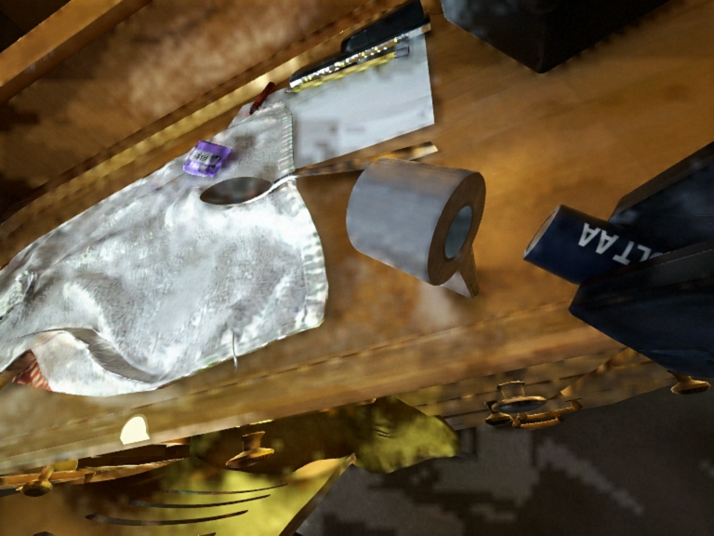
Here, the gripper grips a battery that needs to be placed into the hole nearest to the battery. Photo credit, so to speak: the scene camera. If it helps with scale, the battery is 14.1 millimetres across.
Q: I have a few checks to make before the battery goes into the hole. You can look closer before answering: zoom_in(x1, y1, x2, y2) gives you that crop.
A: zoom_in(330, 70, 630, 370)
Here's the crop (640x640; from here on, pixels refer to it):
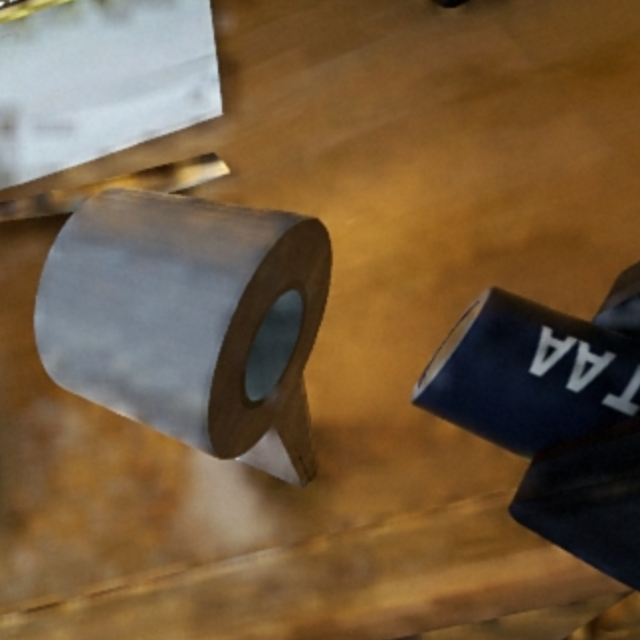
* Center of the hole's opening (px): [274, 347]
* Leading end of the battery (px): [445, 345]
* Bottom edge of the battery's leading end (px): [406, 402]
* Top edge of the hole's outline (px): [295, 290]
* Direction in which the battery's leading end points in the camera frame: [-0.79, -0.50, 0.35]
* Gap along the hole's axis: 18.6 mm
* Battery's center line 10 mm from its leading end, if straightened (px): [562, 374]
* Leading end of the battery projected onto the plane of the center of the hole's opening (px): [279, 302]
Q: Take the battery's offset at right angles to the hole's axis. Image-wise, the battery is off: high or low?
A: High
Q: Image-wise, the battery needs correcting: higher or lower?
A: Lower
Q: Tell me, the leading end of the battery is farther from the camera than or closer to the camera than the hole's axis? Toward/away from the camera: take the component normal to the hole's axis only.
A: Closer
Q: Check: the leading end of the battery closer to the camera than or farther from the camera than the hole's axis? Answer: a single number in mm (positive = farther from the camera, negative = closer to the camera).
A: -4.0
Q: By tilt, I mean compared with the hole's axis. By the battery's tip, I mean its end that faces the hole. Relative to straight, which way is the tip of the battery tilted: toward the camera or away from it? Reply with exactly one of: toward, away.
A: toward
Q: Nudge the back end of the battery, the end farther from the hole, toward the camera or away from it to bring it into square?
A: Toward the camera
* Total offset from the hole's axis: 6.9 mm
